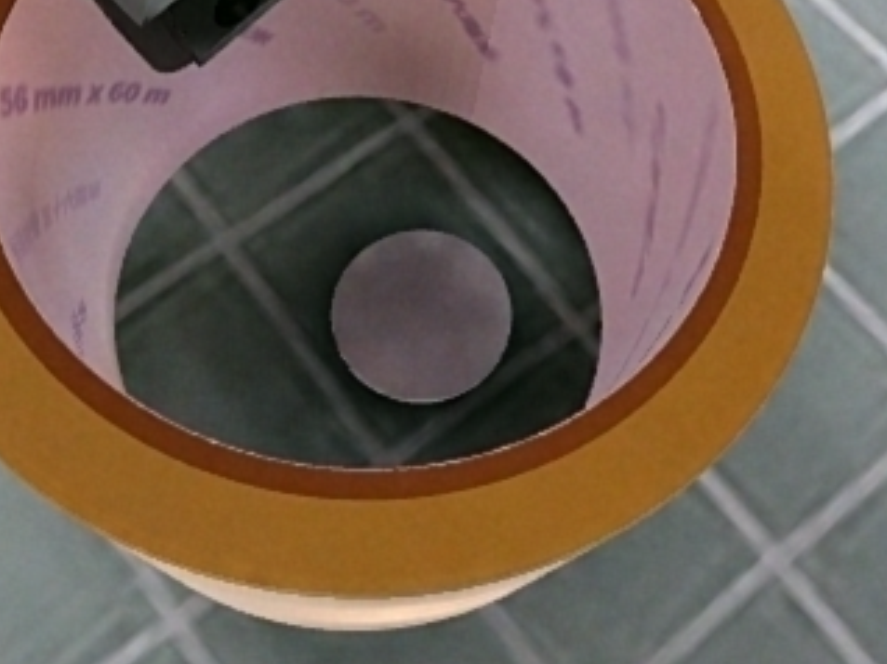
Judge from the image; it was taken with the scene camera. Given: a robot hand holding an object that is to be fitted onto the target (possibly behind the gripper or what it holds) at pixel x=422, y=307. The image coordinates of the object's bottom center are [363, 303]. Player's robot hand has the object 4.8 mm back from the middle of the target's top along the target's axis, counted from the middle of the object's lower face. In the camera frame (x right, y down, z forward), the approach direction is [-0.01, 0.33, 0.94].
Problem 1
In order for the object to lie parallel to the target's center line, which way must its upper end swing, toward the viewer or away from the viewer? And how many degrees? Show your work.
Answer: If it were straight, the object would be seen about 20° from end-on
It's seen about 22° from end-on
Its upper end leans 22 - 20 = 2° away from the viewer, so its bottom points toward the viewer
Answer: toward, 2°
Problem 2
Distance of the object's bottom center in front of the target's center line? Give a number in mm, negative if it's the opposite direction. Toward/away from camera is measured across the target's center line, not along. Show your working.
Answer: Bottom at [363, 303], target at [422, 307]
Gap along the axis ≈ 4.8 mm
Pushed straight on, it lands at [365, 313]
Its miss has a component of 0.9 px toward the viewer
Scale that way ≈ 6.0 px/mm
Offset = 0.9 / 6.0 = 0.2 mm
Answer: 0.2
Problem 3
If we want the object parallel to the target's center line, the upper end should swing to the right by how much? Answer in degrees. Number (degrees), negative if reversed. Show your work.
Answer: Bottom at [363, 303]
50 mm back along its center line: [370, 122]
If it were straight, that would be at [332, 134]
The difference has a component of 39.0 px to the right
At about 9.79 px/mm, that's 39.0 / 9.79 = 4.0 mm
Its upper end leans asin(4.0 / 50) = 5° that way, so its bottom points to the left
Answer: -5
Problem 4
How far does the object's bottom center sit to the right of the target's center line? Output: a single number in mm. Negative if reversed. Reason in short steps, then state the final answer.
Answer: Bottom at [363, 303], target at [422, 307]
Gap along the axis ≈ 4.8 mm
Pushed straight on, it lands at [365, 313]
Its miss has a component of 56.8 px to the left
Scale that way ≈ 6.38 px/mm
Offset = 56.8 / 6.38 = 8.9 mm
Answer: -8.9
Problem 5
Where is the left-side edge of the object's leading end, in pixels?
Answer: [40, 324]
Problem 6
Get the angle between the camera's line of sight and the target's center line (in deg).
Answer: 20°
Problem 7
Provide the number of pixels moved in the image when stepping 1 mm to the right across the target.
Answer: 6.4
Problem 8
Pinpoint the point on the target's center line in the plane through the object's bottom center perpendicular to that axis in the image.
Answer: [421, 296]
